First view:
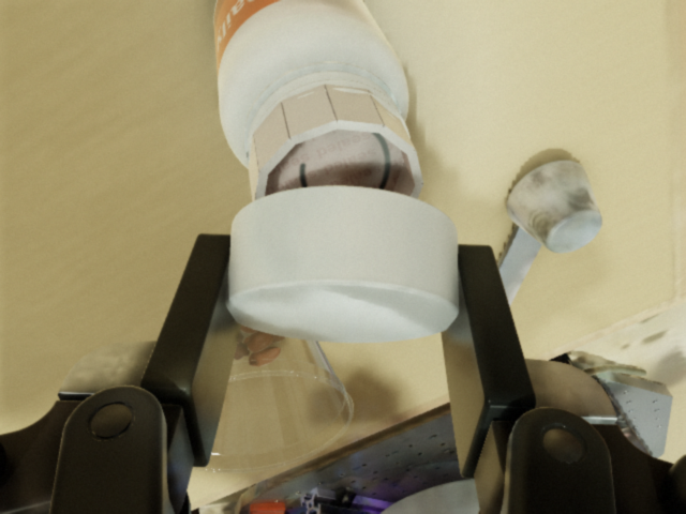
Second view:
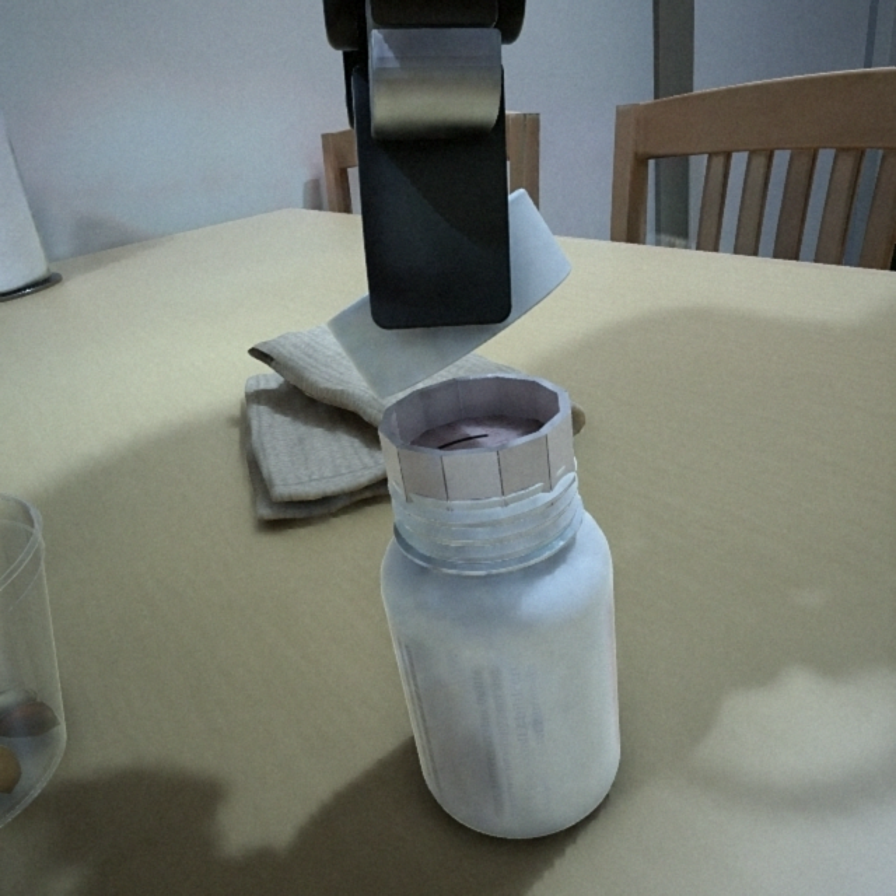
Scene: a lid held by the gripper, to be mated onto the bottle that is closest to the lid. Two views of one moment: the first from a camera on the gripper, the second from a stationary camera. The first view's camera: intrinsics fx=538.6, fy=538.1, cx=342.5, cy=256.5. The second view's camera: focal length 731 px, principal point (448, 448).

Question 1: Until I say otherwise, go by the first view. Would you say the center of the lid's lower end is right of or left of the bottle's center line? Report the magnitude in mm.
Left, 1.6 mm
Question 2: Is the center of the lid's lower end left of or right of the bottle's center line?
Left
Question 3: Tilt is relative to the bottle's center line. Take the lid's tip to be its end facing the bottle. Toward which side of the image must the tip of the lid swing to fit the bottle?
Left
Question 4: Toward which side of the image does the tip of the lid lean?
Right
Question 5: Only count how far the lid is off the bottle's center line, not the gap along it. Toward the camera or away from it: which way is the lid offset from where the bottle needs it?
Toward
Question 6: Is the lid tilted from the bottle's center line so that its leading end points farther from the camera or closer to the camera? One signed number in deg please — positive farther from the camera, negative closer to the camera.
-21.4
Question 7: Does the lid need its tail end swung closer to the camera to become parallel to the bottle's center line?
Yes
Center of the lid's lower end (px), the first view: (344, 237)
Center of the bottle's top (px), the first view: (339, 196)
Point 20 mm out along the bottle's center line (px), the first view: (359, 260)
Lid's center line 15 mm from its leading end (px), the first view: (341, 310)
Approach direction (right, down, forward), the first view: [-0.19, -0.70, 0.69]
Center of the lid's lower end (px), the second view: (471, 332)
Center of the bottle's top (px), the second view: (473, 409)
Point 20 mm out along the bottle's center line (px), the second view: (460, 311)
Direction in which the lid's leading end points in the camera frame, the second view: [0.55, 0.80, 0.24]
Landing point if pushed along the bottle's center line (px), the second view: (480, 404)
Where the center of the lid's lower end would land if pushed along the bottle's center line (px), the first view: (330, 191)
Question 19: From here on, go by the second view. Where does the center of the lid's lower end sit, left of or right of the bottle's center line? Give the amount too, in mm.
Right, 1.5 mm
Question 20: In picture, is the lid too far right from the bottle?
Yes
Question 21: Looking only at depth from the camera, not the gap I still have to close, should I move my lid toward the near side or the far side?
Toward the near side.
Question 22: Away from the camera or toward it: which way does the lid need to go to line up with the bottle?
toward
